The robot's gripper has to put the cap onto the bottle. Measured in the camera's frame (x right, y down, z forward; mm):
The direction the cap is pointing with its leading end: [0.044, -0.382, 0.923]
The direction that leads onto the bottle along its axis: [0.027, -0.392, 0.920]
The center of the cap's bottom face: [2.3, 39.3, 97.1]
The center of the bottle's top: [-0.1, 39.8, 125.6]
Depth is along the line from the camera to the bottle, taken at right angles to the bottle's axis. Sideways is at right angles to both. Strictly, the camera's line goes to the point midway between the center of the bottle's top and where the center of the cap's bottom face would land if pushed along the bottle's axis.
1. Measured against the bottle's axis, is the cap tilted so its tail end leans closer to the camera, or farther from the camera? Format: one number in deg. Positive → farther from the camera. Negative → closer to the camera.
-1
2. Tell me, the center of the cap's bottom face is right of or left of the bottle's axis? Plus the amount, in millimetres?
Right, 2.9 mm
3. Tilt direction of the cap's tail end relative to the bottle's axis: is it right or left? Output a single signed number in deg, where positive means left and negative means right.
1
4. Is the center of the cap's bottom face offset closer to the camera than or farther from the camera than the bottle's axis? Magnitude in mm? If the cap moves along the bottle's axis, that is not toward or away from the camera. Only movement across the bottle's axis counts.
Closer, 11.6 mm
